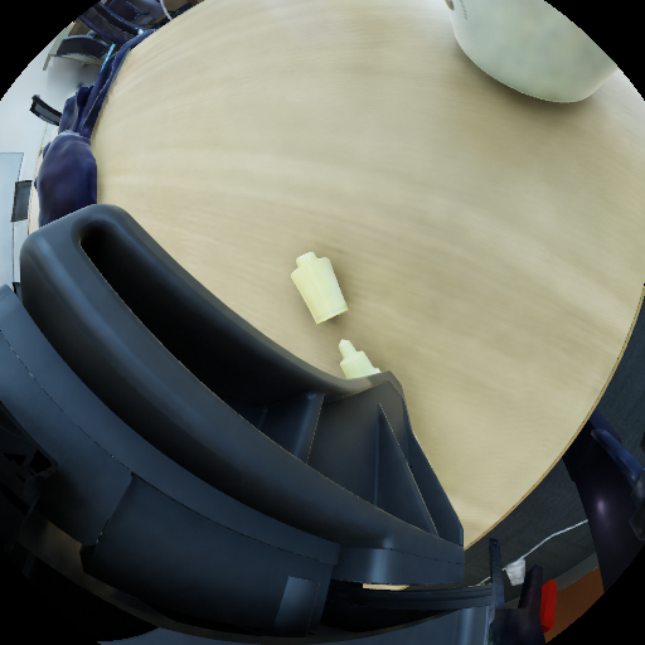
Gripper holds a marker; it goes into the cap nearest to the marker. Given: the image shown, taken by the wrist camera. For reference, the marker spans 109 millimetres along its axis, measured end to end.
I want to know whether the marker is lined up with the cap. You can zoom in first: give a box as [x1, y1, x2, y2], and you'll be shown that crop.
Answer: [270, 290, 400, 420]
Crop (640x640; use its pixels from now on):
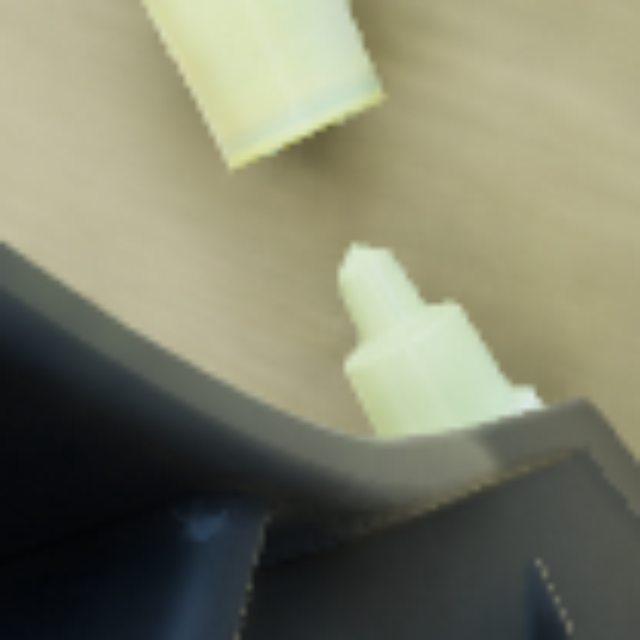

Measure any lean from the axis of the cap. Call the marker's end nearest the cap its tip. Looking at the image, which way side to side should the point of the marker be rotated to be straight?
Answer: Right

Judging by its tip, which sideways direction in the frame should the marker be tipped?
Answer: Right

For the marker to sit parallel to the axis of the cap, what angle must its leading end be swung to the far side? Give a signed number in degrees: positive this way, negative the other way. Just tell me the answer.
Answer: -1
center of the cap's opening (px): [308, 134]
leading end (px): [351, 245]
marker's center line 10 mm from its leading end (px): [406, 344]
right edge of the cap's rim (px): [371, 104]
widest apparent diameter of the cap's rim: 139 px
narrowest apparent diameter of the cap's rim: 2 px
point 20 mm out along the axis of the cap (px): [399, 334]
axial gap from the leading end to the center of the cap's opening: 10 mm
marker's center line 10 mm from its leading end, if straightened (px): [397, 348]
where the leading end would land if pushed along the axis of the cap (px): [301, 136]
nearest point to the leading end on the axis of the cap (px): [355, 238]
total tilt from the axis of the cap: 5°
